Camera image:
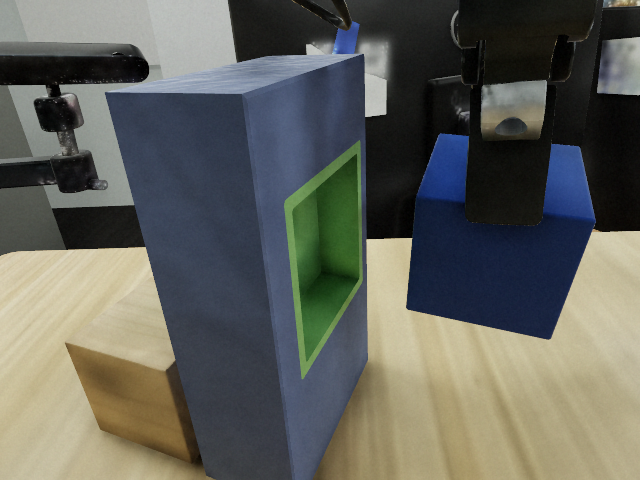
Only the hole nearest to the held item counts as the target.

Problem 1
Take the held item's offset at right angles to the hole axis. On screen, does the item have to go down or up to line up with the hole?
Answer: Down

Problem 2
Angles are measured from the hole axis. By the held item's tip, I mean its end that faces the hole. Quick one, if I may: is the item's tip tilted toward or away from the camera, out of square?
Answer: Toward

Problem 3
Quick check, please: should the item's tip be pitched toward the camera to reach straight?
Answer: No

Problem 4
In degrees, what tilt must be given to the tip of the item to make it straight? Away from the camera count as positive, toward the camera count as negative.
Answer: +4°

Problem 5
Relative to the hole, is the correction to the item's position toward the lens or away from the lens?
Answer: Toward the lens

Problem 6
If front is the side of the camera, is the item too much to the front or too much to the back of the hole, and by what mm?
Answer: Too much to the back, 26.4 mm.

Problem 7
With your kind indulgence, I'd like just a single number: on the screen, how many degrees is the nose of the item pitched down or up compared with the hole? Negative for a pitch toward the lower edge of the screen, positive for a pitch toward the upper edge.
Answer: +2°
